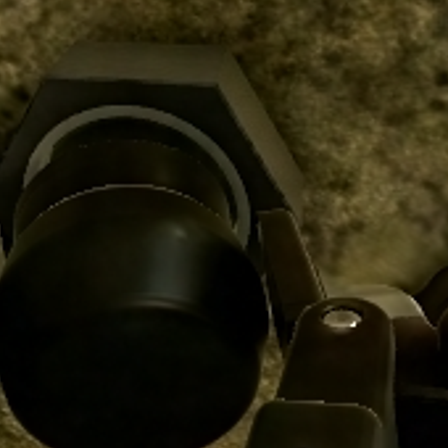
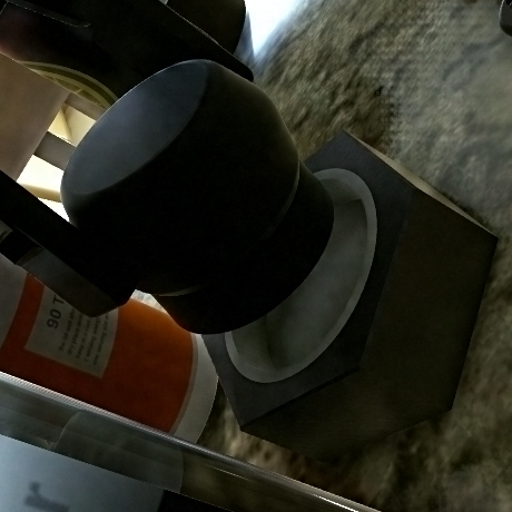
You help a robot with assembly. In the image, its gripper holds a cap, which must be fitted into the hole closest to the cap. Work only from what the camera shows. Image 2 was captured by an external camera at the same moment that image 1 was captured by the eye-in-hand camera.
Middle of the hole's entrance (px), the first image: (132, 212)
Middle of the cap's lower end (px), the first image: (121, 226)
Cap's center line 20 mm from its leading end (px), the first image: (126, 296)
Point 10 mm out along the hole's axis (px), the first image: (123, 235)
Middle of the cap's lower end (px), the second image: (247, 250)
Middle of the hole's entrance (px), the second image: (293, 271)
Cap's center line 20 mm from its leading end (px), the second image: (196, 196)
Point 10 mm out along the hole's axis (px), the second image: (260, 254)
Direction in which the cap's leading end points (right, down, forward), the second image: [0.60, 0.65, 0.46]
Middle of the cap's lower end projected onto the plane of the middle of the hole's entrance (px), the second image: (285, 270)
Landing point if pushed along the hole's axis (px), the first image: (132, 200)
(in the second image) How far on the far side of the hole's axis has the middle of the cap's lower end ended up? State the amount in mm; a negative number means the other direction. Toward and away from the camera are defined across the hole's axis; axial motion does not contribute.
+3.3
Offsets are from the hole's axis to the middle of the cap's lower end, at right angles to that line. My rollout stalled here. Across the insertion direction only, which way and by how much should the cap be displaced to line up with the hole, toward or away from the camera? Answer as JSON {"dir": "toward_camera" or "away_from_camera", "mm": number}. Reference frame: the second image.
{"dir": "toward_camera", "mm": 3.3}
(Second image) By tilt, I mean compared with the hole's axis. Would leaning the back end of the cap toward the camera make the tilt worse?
Yes
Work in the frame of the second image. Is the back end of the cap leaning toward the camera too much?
Yes
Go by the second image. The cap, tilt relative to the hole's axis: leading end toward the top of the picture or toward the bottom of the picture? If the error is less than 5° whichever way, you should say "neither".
Down
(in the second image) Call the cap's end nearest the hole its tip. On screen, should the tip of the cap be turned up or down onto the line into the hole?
up
